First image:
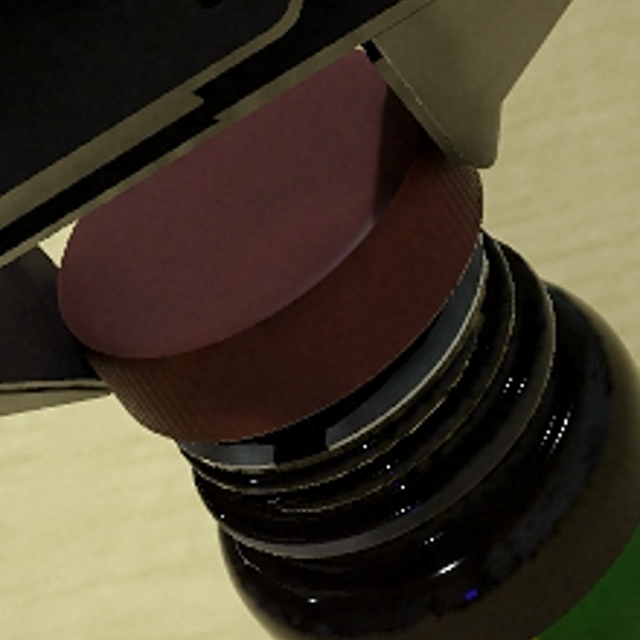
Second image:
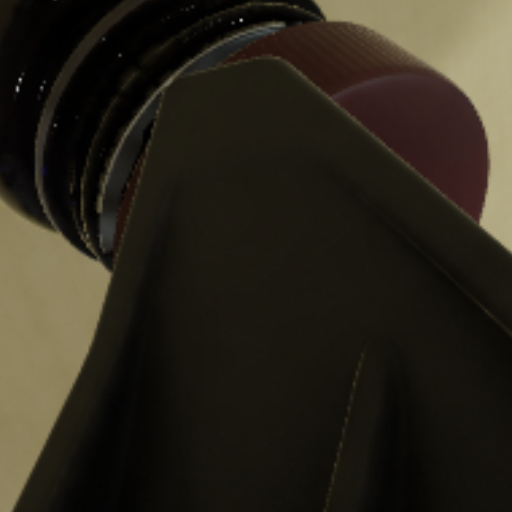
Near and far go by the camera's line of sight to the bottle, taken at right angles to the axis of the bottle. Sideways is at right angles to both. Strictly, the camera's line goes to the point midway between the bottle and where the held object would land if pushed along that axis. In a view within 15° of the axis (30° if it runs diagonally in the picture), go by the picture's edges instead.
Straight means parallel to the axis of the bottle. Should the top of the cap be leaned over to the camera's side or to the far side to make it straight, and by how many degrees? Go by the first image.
To the camera's side, 3 degrees.

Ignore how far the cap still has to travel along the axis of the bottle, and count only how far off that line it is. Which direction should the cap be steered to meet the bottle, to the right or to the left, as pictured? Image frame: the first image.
It should be steered to the left.
